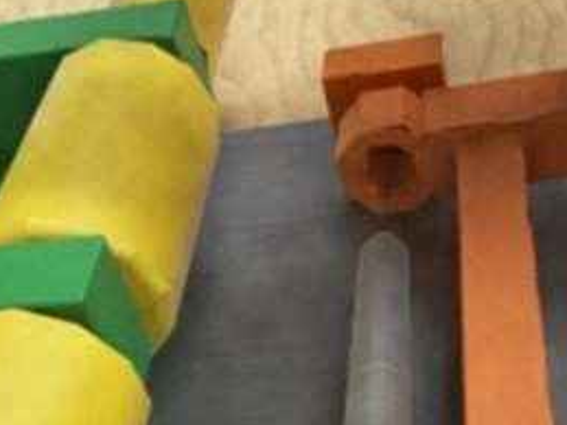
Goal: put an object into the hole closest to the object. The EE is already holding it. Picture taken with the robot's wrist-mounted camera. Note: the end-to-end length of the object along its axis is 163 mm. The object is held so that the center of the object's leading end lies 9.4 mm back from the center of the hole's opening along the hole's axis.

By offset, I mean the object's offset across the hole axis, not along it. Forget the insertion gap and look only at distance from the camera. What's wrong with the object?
Too far from the camera.

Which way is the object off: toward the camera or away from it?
Away from the camera, 3.6 mm.
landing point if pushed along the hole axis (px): (386, 194)
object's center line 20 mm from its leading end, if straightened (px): (379, 354)

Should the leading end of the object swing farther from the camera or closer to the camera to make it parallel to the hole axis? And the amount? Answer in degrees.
15° closer

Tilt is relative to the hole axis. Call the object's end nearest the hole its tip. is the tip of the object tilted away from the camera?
yes
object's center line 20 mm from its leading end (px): (381, 317)
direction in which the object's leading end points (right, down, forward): [0.03, -0.54, 0.84]
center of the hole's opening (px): (389, 171)
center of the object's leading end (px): (384, 240)
